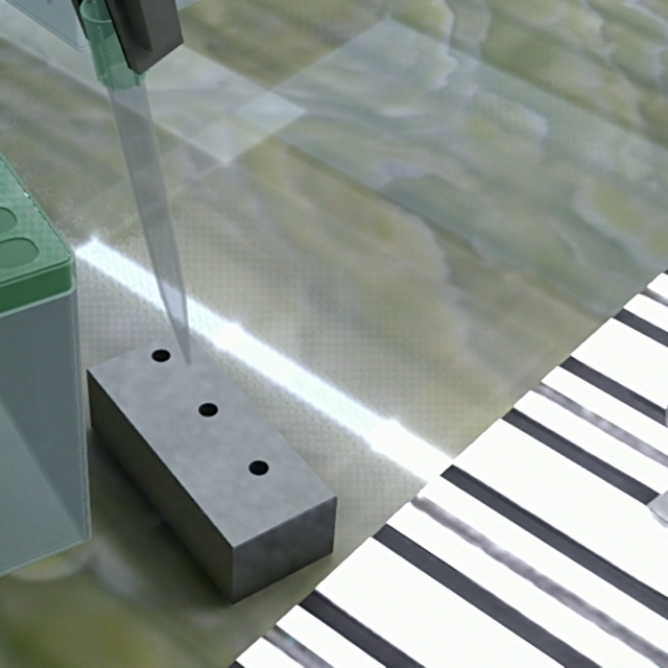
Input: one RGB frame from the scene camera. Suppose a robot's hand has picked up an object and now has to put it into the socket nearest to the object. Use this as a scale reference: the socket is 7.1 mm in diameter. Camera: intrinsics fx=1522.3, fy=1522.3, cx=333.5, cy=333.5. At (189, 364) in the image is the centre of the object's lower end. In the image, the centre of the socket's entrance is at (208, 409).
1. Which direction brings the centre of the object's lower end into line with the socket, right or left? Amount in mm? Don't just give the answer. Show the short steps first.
Bottom at (189, 364), socket at (208, 409)
Gap along the axis ≈ 25.9 mm
Pushed straight in, it lands at (190, 416)
Its miss has a component of 18.0 px left
Scale that way ≈ 2.81 px/mm
Offset = 18.0 / 2.81 = 6.4 mm
=> Right, 6.4 mm
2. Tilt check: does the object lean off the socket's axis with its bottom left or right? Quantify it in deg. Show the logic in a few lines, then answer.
Bottom at (189, 364)
50 mm back along its center line: (166, 264)
If it were straight, that would be at (187, 253)
The difference has a component of 20.7 px left
At about 3.13 px/mm, that's 20.7 / 3.13 = 6.6 mm
Its upper end leans asin(6.6 / 50) = 8° that way, so its bottom points right
=> Right, 8°
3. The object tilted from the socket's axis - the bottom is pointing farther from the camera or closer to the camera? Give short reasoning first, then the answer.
If it were straight, the object would be seen about 46° from end-on
It's seen about 41° from end-on
Its upper end leans 46 - 41 = 5° closer to the camera, so its bottom points farther from the camera
=> Farther
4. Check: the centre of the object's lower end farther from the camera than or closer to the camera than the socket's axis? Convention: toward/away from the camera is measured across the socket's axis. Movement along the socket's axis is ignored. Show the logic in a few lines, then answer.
Bottom at (189, 364), socket at (208, 409)
Gap along the axis ≈ 25.9 mm
Pushed straight in, it lands at (190, 416)
Its miss has a component of 6.7 px closer to the camera
Scale that way ≈ 2.02 px/mm
Offset = 6.7 / 2.02 = 3.3 mm
=> Closer
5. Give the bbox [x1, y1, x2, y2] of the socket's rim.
[198, 402, 218, 417]
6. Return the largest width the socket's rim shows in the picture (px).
20 px
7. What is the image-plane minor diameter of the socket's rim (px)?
14 px
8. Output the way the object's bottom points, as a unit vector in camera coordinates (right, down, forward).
[0.08, 0.66, 0.75]
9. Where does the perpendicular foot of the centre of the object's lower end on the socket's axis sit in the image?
(207, 357)
